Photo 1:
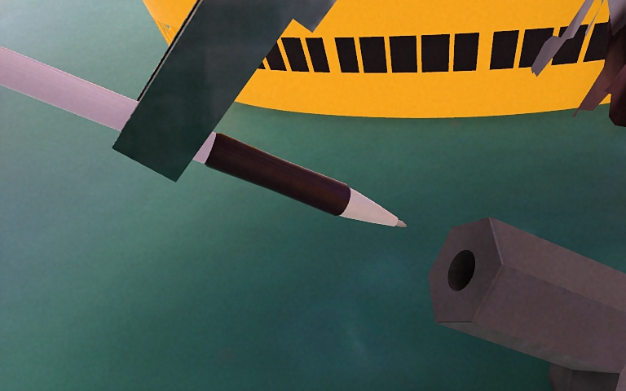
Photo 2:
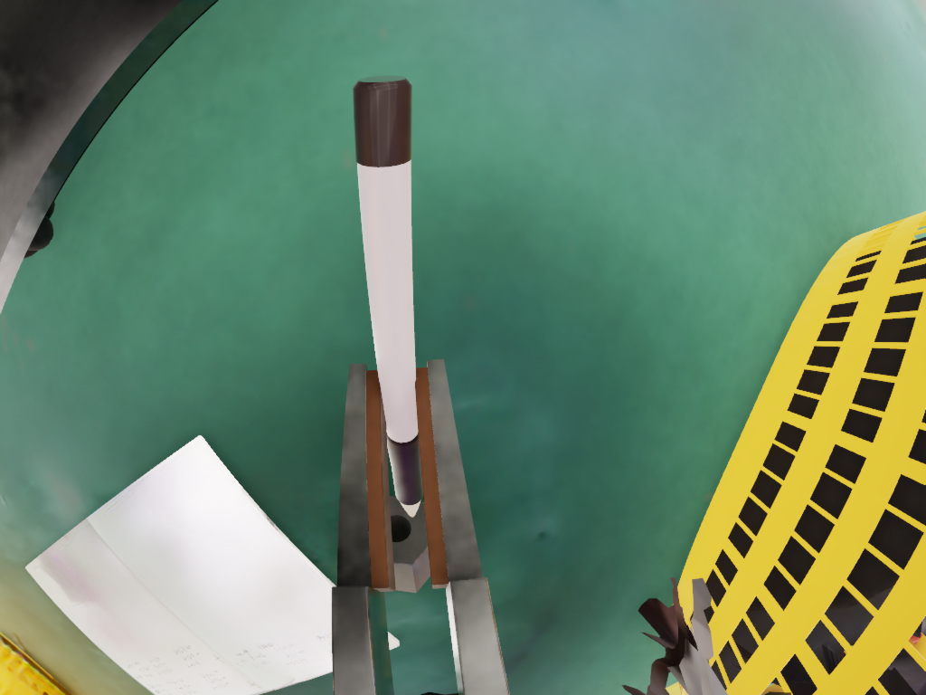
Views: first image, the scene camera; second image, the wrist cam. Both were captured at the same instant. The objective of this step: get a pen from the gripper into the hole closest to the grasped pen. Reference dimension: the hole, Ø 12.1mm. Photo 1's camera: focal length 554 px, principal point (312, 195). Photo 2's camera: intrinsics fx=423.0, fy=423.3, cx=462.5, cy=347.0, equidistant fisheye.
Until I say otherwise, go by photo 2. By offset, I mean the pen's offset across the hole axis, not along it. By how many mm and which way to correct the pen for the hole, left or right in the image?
6.9 mm left

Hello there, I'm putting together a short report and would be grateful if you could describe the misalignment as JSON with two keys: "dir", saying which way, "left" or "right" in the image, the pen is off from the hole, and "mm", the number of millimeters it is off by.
{"dir": "right", "mm": 6.9}

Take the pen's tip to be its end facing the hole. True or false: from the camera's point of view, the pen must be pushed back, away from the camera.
True
